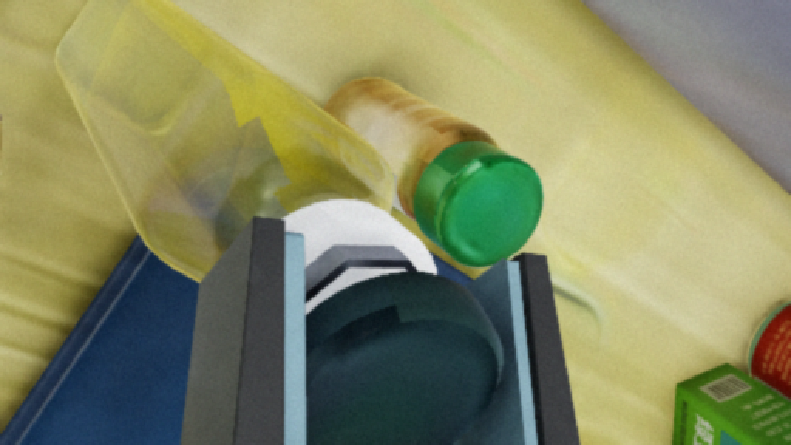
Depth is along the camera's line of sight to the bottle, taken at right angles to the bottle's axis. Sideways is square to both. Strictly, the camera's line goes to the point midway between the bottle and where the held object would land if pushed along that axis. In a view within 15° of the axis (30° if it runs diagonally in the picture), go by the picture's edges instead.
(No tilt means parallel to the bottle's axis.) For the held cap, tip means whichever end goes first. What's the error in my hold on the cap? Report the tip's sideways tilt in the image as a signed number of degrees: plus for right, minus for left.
12°
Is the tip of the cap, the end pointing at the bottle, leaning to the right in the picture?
Yes
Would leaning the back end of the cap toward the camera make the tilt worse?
No
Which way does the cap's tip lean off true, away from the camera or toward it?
Toward
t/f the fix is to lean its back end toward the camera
true
